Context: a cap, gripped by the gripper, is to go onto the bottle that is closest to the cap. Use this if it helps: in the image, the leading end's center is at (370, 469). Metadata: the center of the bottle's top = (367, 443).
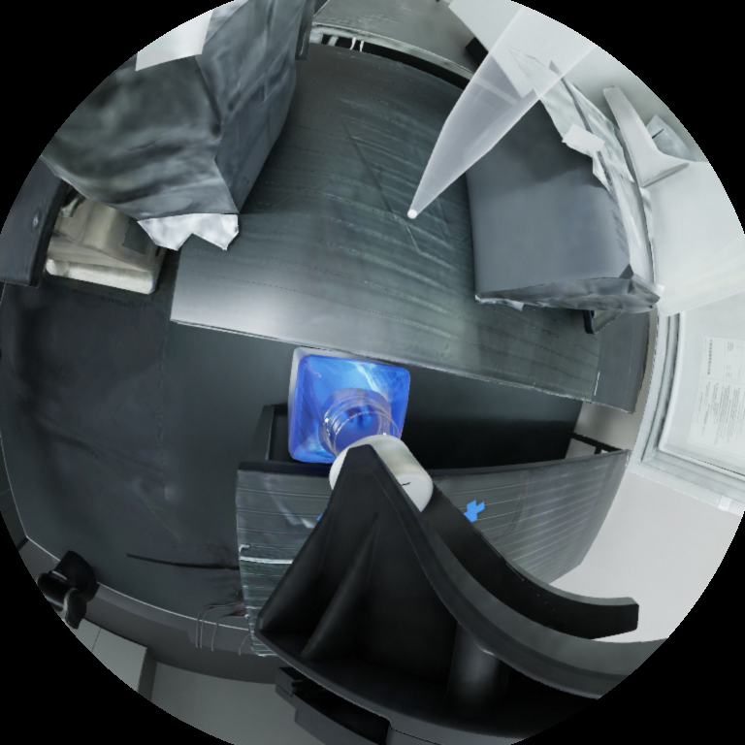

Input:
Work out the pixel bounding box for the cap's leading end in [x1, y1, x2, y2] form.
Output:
[329, 434, 408, 499]
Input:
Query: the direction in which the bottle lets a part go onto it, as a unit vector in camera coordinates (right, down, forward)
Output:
[-0.30, -0.13, 0.95]
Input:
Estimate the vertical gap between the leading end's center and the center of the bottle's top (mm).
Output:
5.1 mm
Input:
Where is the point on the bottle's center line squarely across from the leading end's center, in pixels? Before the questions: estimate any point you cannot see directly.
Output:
(370, 447)
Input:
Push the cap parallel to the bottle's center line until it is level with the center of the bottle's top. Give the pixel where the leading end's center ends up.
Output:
(367, 465)
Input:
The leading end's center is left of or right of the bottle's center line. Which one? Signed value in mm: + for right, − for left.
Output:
-0.1
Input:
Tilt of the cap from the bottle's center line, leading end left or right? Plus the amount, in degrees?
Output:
left, 6°
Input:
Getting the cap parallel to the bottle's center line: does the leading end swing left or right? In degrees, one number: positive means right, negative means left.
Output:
6
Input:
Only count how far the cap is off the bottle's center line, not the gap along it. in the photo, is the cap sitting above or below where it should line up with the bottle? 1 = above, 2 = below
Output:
2
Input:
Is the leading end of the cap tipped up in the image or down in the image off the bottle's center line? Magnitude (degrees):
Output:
up, 13°
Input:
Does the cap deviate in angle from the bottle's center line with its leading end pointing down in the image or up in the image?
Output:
up
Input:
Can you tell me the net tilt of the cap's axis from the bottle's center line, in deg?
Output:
14°
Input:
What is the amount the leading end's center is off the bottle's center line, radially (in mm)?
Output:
11.7 mm
